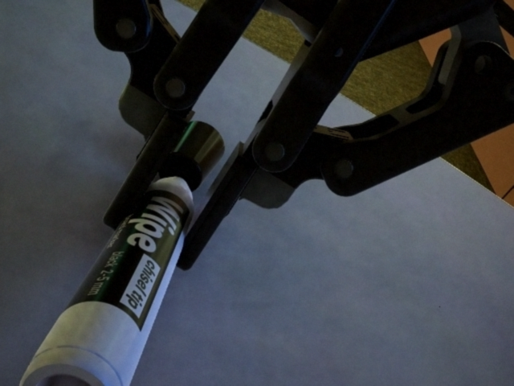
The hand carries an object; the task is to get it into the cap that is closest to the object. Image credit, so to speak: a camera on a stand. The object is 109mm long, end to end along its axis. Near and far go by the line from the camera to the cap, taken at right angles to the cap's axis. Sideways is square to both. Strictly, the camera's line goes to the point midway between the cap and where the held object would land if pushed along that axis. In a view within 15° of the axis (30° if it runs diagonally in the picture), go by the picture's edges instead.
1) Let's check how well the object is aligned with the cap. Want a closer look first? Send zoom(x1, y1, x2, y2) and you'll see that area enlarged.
zoom(80, 100, 280, 300)
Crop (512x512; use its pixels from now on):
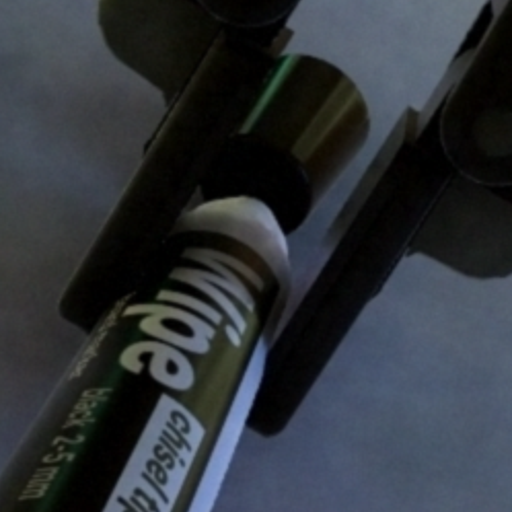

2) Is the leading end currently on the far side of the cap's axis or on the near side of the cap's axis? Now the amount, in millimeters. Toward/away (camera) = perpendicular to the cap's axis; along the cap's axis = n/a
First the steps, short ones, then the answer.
Leading end at [245, 225], cap at [254, 189]
Gap along the axis ≈ 7.6 mm
Pushed straight in, it lands at [264, 196]
Its miss has a component of 0.1 px to the far side
Scale that way ≈ 5.87 px/mm
Offset = 0.1 / 5.87 = 0.0 mm
Answer: 0.0 mm

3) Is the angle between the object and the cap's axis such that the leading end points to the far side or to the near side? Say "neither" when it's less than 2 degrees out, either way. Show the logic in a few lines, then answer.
Leading end at [245, 225]
50 mm back along its center line: [158, 394]
If it were straight, that would be at [83, 465]
The difference has a component of 87.2 px to the near side
At about 6.69 px/mm, that's 87.2 / 6.69 = 13.0 mm
Its rear end leans asin(13.0 / 50) = 15° that way, so its leading end points to the far side
Answer: Far side

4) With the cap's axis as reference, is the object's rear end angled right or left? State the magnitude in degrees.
3 degrees right

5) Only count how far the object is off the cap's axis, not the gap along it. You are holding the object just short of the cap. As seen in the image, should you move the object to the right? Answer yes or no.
No

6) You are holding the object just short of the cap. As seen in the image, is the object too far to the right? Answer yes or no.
Yes
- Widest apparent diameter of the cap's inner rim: 109 px
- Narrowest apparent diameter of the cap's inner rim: 86 px
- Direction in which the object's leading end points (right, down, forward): [0.06, -0.36, 0.93]
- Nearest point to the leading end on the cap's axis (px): [234, 217]
